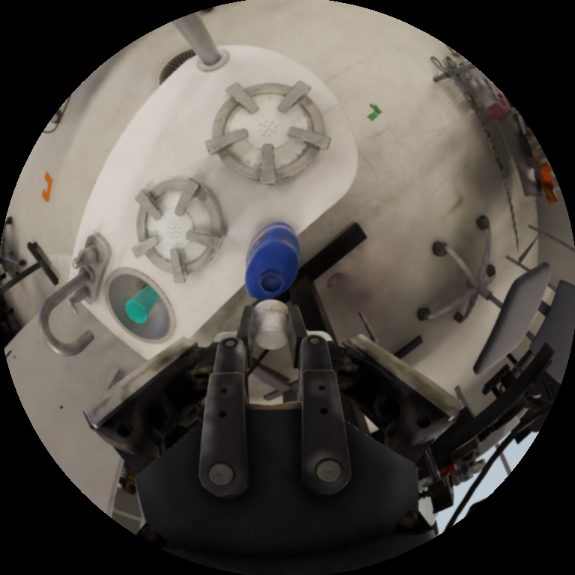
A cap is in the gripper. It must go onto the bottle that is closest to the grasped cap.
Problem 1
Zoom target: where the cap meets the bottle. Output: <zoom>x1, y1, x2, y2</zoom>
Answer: <zoom>230, 260, 330, 360</zoom>
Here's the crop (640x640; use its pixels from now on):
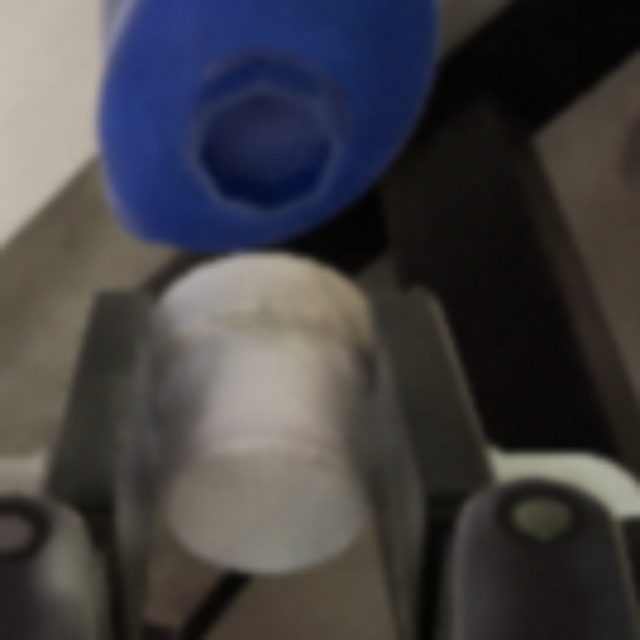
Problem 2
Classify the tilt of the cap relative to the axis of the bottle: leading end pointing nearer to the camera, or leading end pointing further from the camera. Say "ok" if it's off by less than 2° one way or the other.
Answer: Nearer
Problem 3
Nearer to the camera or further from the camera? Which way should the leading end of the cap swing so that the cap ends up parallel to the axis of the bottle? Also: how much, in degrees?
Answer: 7° further
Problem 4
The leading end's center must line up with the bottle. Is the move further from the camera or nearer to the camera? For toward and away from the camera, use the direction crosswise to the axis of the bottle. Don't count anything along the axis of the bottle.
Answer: Nearer
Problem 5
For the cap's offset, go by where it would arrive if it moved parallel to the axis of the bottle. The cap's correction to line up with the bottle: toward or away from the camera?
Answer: Toward
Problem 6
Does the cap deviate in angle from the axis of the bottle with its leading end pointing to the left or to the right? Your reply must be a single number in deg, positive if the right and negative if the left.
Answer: -1
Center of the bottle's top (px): (265, 152)
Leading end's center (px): (263, 343)
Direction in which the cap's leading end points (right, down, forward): [-0.07, -0.58, 0.81]
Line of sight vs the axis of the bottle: 27°
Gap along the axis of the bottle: 32 mm
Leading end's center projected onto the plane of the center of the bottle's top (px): (266, 193)
